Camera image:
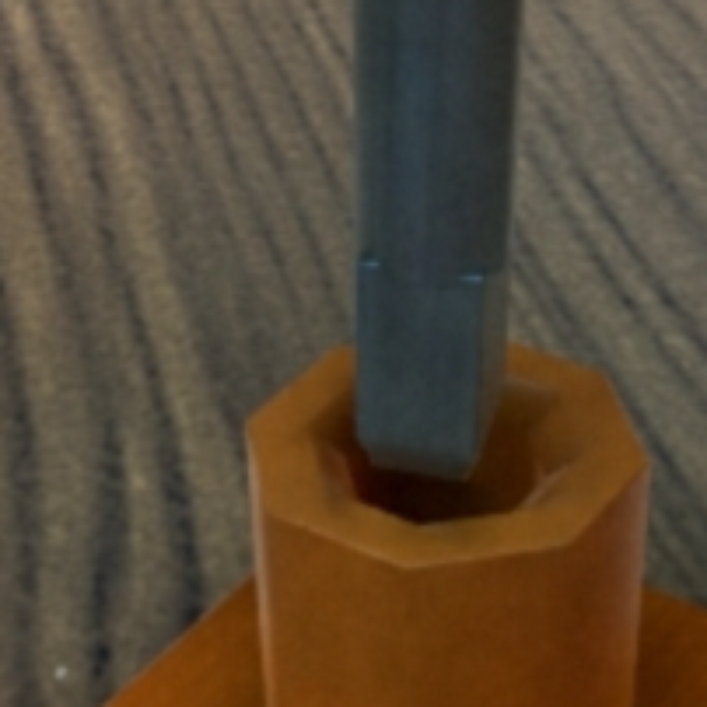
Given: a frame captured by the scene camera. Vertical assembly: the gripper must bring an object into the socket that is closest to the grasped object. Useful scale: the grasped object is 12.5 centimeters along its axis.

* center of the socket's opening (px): [444, 438]
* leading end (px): [430, 449]
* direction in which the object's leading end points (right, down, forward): [0.00, 0.77, 0.64]
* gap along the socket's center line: 3.2 mm
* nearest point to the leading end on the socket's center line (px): [444, 400]
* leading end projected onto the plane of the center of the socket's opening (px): [430, 488]
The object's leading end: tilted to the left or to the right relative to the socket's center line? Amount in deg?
1° left
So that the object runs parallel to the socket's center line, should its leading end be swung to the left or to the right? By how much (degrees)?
1° right
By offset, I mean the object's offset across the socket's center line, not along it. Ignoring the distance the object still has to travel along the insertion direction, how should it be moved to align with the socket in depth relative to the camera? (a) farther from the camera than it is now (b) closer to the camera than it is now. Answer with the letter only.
a
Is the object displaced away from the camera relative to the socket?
No
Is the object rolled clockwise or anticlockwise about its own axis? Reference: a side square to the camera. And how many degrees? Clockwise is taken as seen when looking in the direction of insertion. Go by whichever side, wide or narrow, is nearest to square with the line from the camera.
13° clockwise
